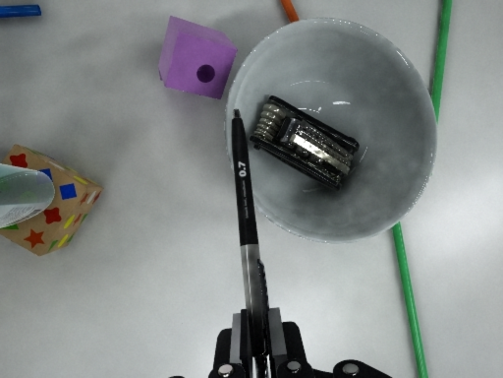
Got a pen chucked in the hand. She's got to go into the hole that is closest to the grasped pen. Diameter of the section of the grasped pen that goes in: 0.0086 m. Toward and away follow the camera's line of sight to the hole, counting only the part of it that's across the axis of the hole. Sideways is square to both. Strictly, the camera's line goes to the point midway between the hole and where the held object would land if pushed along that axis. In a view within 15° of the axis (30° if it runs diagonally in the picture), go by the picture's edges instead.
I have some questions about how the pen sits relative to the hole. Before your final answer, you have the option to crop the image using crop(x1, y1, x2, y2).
crop(140, 50, 280, 190)
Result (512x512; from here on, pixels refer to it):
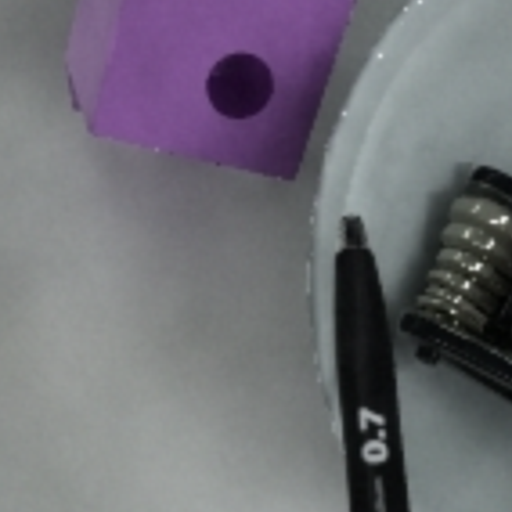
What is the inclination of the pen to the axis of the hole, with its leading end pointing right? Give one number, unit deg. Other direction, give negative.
21
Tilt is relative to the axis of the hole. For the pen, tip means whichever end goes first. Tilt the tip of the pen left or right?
Left
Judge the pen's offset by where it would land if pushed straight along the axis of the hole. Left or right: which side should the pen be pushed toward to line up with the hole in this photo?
left
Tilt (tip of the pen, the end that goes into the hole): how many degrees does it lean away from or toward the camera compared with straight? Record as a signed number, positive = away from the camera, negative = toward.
-25°
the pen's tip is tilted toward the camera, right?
yes
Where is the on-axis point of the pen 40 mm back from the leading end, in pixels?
(374, 459)
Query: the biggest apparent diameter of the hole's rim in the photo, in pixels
68 px
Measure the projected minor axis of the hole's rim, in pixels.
65 px
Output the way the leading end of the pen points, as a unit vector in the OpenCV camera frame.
[-0.10, -0.93, 0.34]
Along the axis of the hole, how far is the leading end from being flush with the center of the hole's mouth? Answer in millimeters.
57 mm
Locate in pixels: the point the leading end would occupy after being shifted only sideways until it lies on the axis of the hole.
(317, 226)
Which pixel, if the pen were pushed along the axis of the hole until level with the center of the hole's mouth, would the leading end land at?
(267, 80)
